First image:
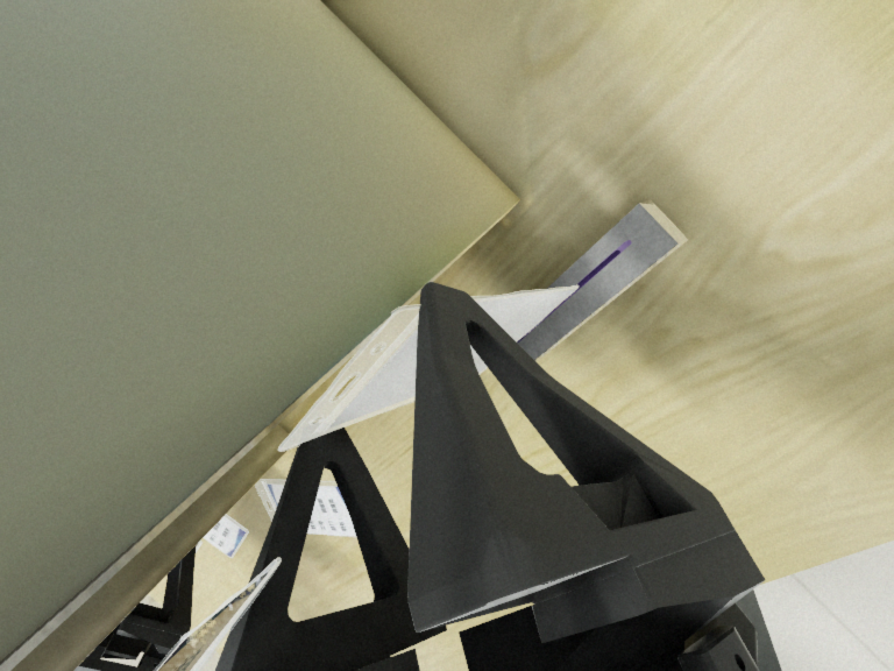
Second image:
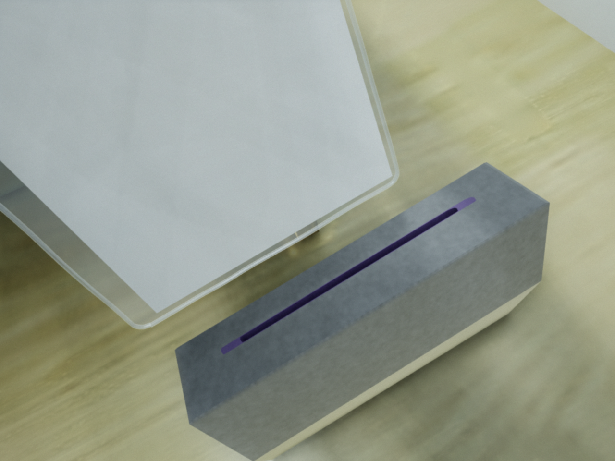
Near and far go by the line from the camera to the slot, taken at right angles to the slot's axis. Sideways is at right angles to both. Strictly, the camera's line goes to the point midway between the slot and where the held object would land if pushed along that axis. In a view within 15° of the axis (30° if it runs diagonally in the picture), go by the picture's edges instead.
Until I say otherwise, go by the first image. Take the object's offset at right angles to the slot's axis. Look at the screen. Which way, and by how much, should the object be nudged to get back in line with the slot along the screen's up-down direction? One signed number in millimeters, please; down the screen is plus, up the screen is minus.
-7 mm
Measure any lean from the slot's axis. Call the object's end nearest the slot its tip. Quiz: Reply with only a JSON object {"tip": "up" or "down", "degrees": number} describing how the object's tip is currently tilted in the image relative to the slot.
{"tip": "down", "degrees": 6}
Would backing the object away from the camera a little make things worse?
Yes
